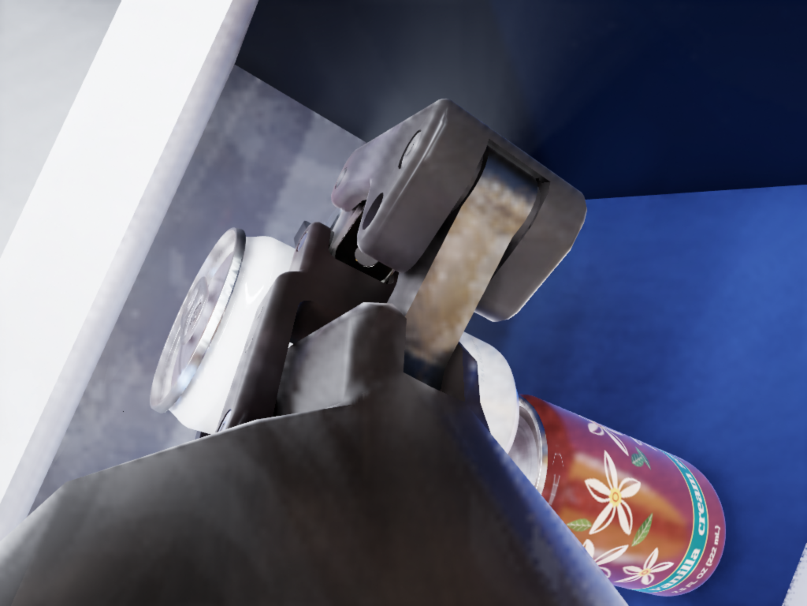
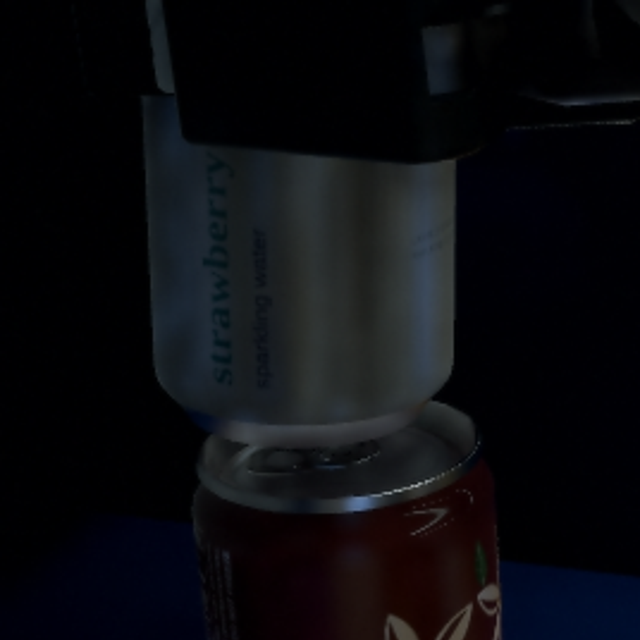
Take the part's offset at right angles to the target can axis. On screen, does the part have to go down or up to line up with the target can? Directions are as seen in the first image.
Down

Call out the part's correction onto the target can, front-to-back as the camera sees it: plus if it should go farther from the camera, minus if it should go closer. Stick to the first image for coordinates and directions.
-10.1 mm

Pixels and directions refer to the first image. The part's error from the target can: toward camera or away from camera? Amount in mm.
Away from camera, 10.1 mm.

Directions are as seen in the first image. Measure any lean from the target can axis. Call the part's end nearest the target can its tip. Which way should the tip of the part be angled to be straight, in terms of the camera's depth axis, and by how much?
Toward the camera, 4°

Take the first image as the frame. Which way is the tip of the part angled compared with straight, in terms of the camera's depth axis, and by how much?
Away from the camera, 4°

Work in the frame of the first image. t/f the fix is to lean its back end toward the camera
false
